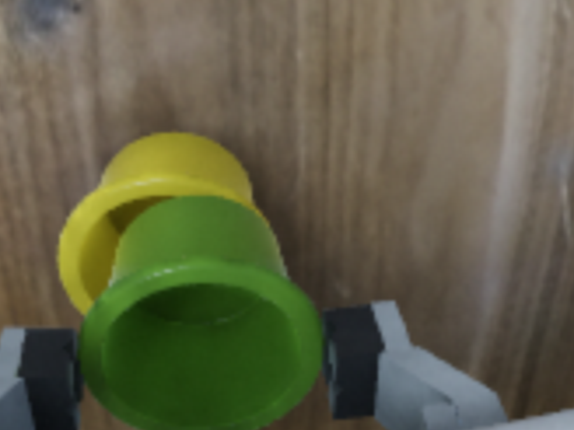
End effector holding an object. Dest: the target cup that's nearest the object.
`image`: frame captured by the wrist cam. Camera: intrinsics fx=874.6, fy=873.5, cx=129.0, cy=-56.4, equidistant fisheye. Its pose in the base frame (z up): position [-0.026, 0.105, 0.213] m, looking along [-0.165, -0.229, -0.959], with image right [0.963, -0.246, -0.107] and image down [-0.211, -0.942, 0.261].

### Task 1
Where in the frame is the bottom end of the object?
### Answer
(197, 262)
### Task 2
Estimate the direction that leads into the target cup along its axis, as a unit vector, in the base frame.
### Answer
[0.00, 0.00, -1.00]
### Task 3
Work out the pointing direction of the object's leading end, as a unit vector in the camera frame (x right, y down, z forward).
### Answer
[0.05, -0.25, 0.97]
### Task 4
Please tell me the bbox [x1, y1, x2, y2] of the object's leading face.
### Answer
[115, 193, 279, 324]
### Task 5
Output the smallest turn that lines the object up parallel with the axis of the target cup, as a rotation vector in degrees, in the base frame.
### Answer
[0, -4, 0]
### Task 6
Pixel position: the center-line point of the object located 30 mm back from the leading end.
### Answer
(200, 342)
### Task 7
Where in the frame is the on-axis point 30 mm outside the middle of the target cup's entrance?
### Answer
(157, 350)
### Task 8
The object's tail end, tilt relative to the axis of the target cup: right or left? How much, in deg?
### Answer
right, 3.5°
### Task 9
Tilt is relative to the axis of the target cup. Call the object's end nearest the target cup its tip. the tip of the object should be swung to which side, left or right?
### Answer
right
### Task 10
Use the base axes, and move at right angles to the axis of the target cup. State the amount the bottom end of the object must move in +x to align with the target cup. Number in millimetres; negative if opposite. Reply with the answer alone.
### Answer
-8.8
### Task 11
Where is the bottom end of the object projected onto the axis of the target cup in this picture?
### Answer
(166, 281)
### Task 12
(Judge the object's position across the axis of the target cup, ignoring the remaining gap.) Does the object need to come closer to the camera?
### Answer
No.
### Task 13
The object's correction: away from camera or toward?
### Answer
Away from the camera.
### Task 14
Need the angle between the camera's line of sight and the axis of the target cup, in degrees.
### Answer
36.8°
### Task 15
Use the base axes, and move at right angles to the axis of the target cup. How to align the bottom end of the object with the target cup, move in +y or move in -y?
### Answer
-y
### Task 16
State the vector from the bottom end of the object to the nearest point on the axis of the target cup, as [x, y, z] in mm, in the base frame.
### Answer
[-8.8, -4.2, 0.0]
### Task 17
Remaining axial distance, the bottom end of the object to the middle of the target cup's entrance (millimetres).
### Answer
4.0 mm
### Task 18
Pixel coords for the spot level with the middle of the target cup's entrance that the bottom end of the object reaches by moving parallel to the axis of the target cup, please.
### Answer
(198, 252)
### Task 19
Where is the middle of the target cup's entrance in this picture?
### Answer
(167, 271)
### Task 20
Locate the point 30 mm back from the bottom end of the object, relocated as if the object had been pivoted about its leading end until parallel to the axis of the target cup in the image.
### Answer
(191, 343)
